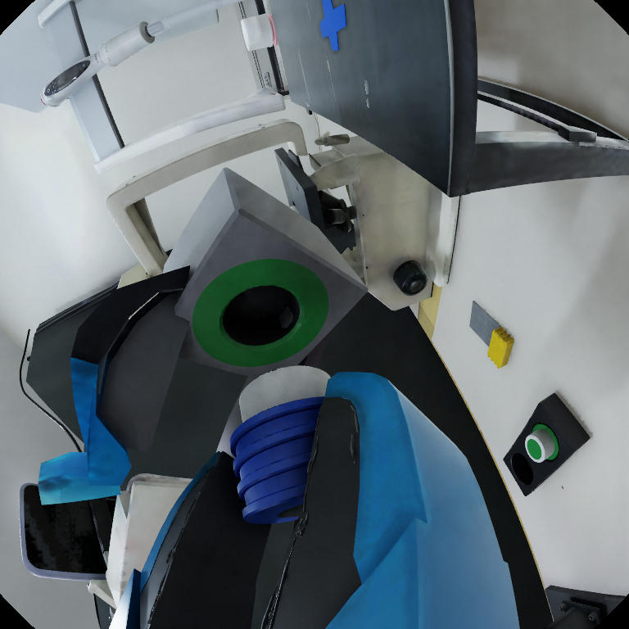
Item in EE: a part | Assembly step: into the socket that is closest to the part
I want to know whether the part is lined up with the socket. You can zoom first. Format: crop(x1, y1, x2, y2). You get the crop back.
crop(160, 240, 430, 510)
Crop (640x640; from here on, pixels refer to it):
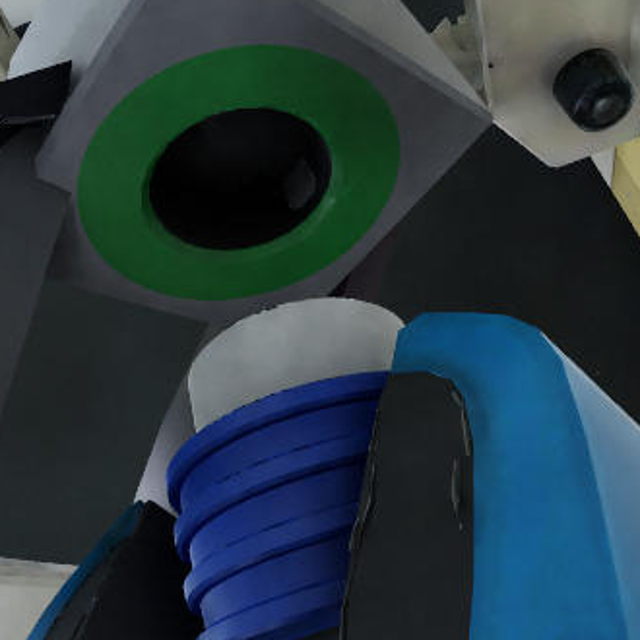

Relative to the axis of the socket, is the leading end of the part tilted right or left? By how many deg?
right, 3.3°

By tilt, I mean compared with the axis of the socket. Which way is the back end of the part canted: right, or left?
It's canted left.

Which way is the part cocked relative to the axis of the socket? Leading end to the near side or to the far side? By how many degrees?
near side, 0.7°

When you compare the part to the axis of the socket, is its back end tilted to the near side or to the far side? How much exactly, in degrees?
far side, 0.7°

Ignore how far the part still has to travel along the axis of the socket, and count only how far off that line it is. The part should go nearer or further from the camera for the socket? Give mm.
Nearer, 2.0 mm.

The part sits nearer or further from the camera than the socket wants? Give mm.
Further, 2.0 mm.

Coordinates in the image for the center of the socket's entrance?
[243, 191]

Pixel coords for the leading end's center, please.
[299, 364]

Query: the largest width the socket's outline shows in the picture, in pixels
197 px

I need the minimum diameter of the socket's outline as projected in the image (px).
146 px

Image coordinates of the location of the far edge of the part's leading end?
[317, 412]

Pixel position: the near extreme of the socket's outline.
[219, 114]

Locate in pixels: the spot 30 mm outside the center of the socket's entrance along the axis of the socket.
[288, 325]

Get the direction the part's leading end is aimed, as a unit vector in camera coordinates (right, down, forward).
[-0.28, -0.66, 0.70]

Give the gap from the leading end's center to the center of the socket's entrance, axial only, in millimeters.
35.8 mm

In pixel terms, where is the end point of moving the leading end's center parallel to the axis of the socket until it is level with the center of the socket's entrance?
[243, 199]
